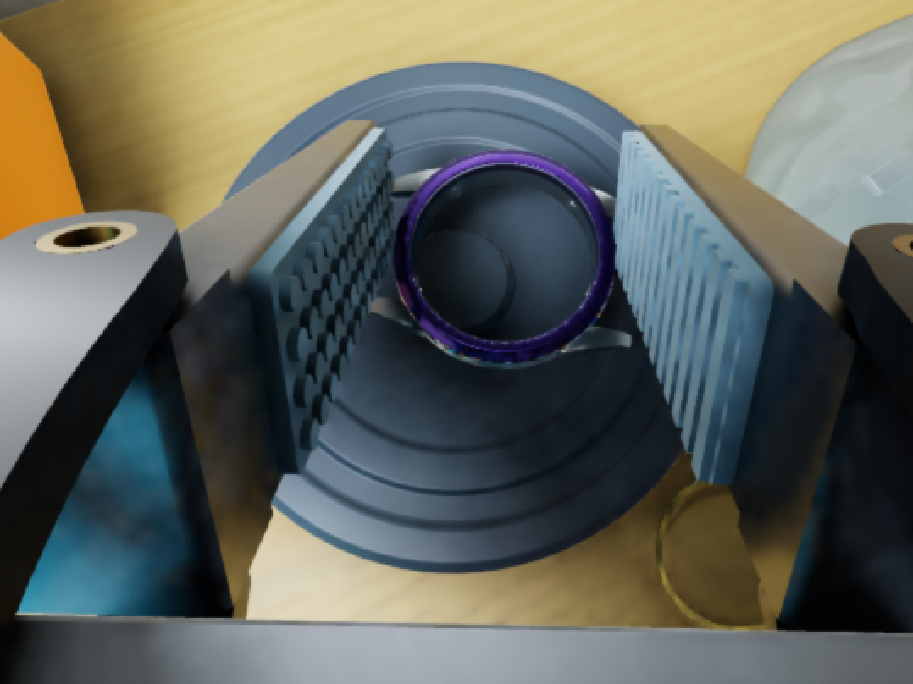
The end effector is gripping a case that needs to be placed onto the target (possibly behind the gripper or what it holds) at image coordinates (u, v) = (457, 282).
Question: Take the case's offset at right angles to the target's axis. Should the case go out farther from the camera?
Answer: Yes

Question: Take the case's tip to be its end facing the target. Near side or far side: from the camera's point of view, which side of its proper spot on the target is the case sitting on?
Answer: Near side

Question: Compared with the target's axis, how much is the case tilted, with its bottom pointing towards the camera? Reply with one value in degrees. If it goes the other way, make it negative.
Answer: -3

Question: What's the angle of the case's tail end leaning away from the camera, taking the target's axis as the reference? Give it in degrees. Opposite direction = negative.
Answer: -3

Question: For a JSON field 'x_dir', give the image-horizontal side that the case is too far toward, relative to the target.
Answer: right

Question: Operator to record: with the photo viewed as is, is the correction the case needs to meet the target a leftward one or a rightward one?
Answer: Leftward
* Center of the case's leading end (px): x=504, y=265
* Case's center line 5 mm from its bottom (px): x=504, y=257
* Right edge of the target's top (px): x=720, y=262
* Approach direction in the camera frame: [0.00, 0.31, 0.95]
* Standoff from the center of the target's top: 17 mm
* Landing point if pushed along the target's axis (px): x=503, y=292
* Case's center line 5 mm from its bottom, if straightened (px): x=504, y=255
